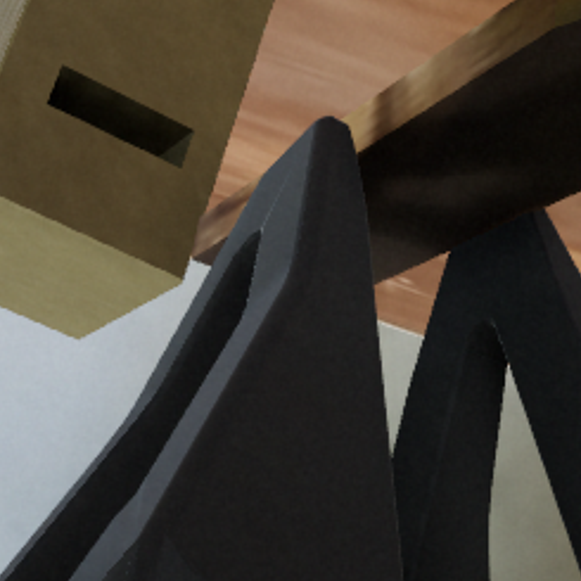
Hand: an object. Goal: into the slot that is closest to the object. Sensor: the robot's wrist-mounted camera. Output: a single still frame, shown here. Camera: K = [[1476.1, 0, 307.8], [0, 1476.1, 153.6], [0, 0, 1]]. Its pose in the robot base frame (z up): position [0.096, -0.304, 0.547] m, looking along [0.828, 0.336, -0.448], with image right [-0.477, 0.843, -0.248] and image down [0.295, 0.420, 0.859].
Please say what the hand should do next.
Roll the object 6 degrees clockwise, as seen from its tail end. Shift the object 14 mm left and 24 mm up in the image. Then push it straight in.

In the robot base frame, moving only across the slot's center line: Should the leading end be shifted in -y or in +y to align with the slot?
-y

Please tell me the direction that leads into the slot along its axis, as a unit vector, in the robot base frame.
[1.00, 0.00, 0.00]

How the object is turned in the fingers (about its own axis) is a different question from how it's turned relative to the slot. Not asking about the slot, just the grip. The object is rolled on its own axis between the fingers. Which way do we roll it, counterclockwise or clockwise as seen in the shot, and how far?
Clockwise, 6°

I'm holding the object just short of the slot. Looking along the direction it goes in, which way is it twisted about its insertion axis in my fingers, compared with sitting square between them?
Counterclockwise

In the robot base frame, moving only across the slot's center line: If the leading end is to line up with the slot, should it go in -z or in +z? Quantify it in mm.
-z, 19 mm

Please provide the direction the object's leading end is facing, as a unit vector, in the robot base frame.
[1.00, 0.01, 0.01]

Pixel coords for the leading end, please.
[263, 263]

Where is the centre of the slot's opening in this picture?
[122, 117]

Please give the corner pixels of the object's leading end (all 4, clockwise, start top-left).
[197, 218], [333, 265], [326, 307], [188, 260]

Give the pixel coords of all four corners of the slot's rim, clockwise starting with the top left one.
[62, 64], [194, 130], [181, 168], [46, 103]

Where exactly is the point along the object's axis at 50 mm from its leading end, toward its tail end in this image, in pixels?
[474, 146]

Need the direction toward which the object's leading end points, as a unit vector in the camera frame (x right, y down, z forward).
[-0.47, 0.31, 0.83]

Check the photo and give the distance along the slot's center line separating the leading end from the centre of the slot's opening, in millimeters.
18 mm

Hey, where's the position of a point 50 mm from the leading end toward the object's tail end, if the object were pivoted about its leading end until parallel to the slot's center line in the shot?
[478, 152]

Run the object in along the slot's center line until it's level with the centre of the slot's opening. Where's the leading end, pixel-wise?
[207, 292]

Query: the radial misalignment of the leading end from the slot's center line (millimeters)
28 mm

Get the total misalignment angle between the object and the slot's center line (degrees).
1 degree
